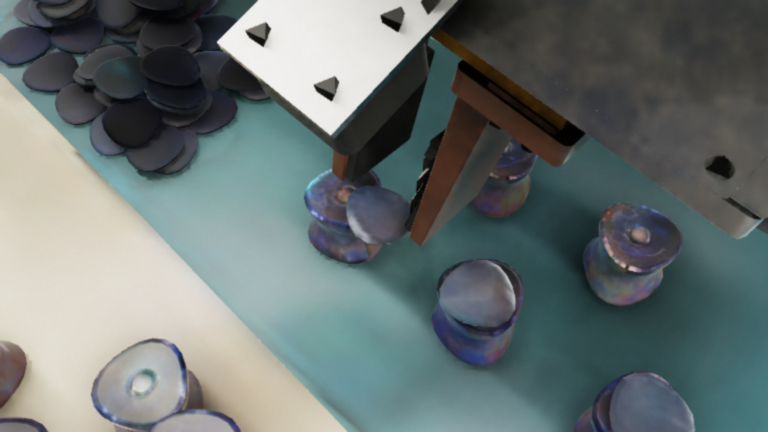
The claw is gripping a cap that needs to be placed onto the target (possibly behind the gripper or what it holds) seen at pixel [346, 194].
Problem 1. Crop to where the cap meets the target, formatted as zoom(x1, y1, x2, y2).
zoom(210, 110, 490, 390)
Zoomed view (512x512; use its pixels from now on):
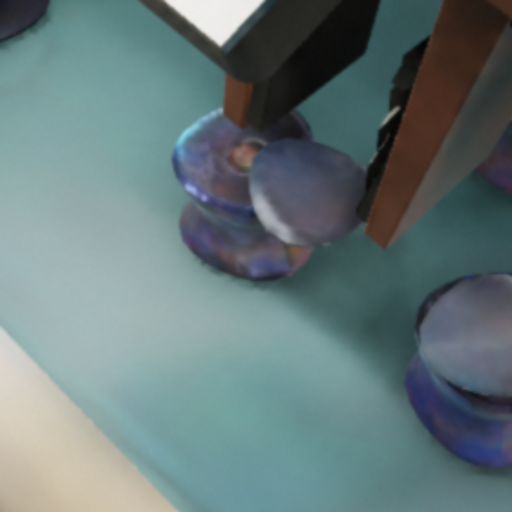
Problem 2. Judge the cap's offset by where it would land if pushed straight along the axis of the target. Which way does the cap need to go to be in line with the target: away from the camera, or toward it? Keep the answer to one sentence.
It needs to go away from the camera.
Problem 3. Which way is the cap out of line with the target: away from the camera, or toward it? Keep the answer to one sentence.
It is out of line toward the camera.
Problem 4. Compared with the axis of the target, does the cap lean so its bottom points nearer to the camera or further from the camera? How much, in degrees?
2° nearer
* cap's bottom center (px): (309, 194)
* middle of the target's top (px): (248, 153)
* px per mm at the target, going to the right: 6.3
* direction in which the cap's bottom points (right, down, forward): [-0.16, 0.58, 0.80]
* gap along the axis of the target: 2.5 mm
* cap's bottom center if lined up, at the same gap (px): (248, 144)
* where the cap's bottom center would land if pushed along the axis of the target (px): (309, 203)
